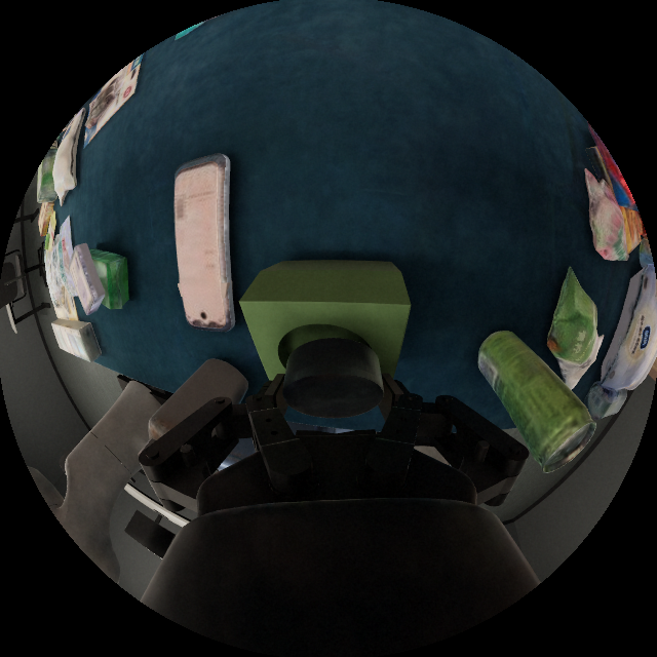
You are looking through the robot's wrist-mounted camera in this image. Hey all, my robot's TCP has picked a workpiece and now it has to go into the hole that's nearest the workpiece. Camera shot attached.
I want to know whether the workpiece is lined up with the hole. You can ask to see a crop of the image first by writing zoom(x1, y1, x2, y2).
zoom(240, 260, 420, 440)
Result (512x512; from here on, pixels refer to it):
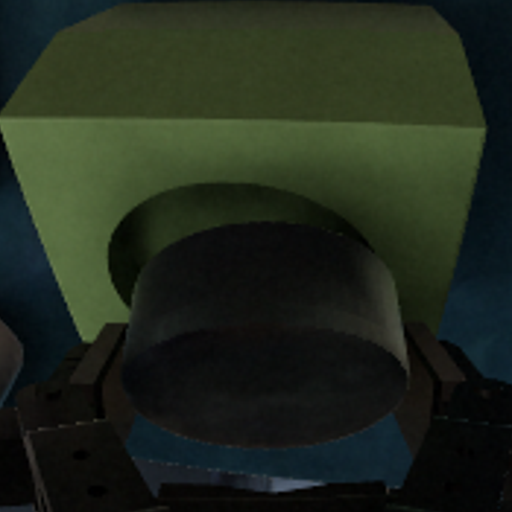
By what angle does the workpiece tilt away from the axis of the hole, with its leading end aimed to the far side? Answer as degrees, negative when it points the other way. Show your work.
If it were straight, the workpiece would be seen about 52° from end-on
It's seen about 56° from end-on
Its tail end leans 56 - 52 = 4° to the far side, so its leading end points to the near side
Answer: -4
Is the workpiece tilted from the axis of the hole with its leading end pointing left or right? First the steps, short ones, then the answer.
Leading end at (265, 306)
20 mm back along its center line: (265, 382)
If it were straight, that would be at (255, 378)
The difference has a component of 10.7 px right
At about 4.68 px/mm, that's 10.7 / 4.68 = 2.3 mm
Its tail end leans asin(2.3 / 20) = 7° that way, so its leading end points left
Answer: left
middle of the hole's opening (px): (243, 286)
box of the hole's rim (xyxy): [107, 182, 382, 362]
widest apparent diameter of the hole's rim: 279 px
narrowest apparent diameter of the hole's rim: 176 px
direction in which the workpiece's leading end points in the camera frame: [0.00, -0.72, 0.69]
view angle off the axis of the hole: 51 deg
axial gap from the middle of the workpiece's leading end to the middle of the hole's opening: 6.0 mm
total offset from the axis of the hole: 5.9 mm
